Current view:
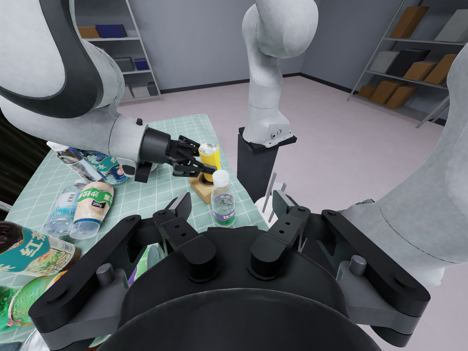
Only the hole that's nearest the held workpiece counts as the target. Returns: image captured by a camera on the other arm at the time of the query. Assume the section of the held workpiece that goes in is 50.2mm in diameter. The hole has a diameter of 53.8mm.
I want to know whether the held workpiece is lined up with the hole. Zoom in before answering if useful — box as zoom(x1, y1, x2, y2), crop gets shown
zoom(160, 130, 260, 230)
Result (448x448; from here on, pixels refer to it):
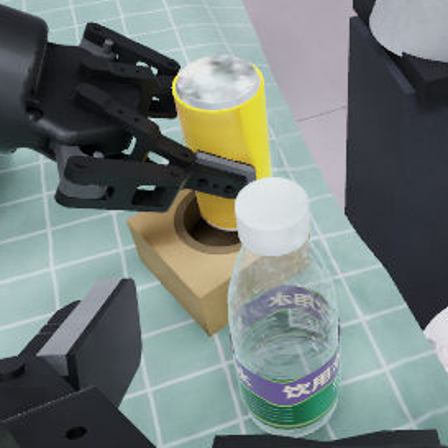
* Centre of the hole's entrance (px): x=224, y=215
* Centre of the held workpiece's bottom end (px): x=236, y=203
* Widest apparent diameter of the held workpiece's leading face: 76 px
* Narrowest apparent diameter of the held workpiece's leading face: 54 px
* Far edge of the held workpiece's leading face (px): x=232, y=177
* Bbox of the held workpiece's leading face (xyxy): [198, 176, 274, 231]
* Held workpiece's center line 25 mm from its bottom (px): x=232, y=176
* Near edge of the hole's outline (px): x=229, y=246
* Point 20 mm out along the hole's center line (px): x=220, y=194
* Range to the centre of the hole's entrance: 42.8 cm
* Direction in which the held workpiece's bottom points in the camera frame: [0.00, 0.68, 0.73]
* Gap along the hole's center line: 2.9 mm
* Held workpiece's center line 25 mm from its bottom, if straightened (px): x=232, y=176
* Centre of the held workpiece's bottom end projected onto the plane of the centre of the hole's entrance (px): x=237, y=205

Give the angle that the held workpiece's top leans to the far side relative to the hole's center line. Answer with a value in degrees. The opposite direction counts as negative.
0

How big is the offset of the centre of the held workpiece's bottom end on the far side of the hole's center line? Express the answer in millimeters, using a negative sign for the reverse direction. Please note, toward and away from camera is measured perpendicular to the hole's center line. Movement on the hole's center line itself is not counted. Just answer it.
+6.1

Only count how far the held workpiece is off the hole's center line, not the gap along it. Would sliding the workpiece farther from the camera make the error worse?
Yes
